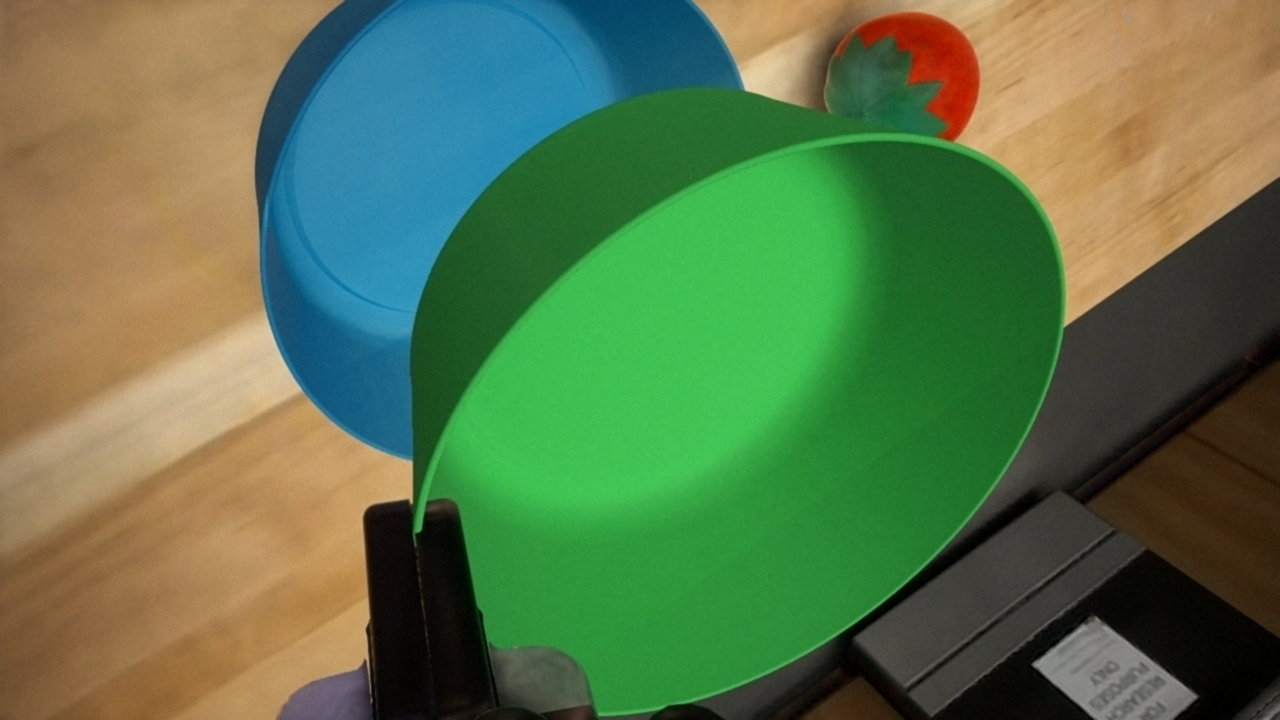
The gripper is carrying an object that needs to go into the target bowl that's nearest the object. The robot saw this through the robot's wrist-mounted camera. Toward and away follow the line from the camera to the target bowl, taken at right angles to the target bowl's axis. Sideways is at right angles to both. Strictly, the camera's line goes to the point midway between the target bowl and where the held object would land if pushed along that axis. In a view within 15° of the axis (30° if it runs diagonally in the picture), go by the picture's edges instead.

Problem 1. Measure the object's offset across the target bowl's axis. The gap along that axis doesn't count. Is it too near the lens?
No
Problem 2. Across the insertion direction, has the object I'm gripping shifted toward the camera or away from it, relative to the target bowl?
It has shifted away from the camera.
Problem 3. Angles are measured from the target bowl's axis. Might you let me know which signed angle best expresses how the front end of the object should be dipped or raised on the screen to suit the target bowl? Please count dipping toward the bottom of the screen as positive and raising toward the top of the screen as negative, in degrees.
+9°
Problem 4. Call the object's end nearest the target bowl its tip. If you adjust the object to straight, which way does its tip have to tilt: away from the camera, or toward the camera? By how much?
Toward the camera, 2 degrees
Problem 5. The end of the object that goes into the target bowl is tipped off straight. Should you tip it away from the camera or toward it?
toward
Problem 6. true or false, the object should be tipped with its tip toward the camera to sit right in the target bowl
true
